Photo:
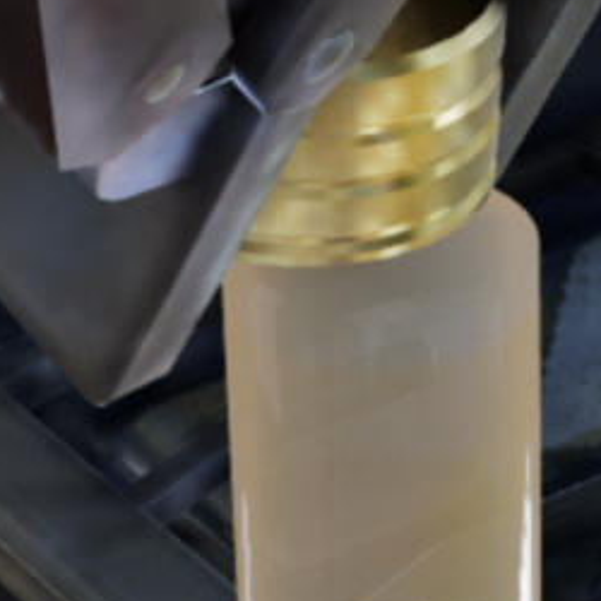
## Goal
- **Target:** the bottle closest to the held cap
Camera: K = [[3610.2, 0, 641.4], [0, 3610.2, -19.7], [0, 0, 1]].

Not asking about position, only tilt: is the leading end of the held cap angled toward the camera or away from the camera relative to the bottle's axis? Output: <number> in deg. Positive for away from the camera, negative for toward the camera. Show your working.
If it were straight, the held cap would be seen about 62° from end-on
It's seen about 60° from end-on
Its upper end leans 62 - 60 = 2° toward the camera, so its leading end points away from the camera
Answer: 2

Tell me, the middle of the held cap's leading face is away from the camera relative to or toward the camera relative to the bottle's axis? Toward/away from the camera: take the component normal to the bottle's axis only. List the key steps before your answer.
Leading end at x=296, y=165, bottle at x=380, y=243
Gap along the axis ≈ 5.3 mm
Pushed straight on, it lands at x=299, y=224
Its miss has a component of 22.3 px away from the camera
Scale that way ≈ 6.3 px/mm
Offset = 22.3 / 6.3 = 3.5 mm
Answer: away

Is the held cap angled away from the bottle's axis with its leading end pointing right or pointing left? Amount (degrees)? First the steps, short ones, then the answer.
Leading end at x=296, y=165
10 mm back along its center line: x=301, y=52
If it were straight, that would be at x=292, y=50
The difference has a component of 8.8 px right
At about 13.07 px/mm, that's 8.8 / 13.07 = 0.7 mm
Its upper end leans asin(0.7 / 10) = 4° that way, so its leading end points left
Answer: left, 4°

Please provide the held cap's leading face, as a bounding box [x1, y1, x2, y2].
[97, 71, 495, 268]

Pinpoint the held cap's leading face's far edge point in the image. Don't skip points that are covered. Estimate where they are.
x=296, y=71

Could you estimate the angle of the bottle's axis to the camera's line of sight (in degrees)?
60°

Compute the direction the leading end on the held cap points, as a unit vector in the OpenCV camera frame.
[-0.08, 0.89, 0.45]

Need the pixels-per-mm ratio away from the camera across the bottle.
6.4
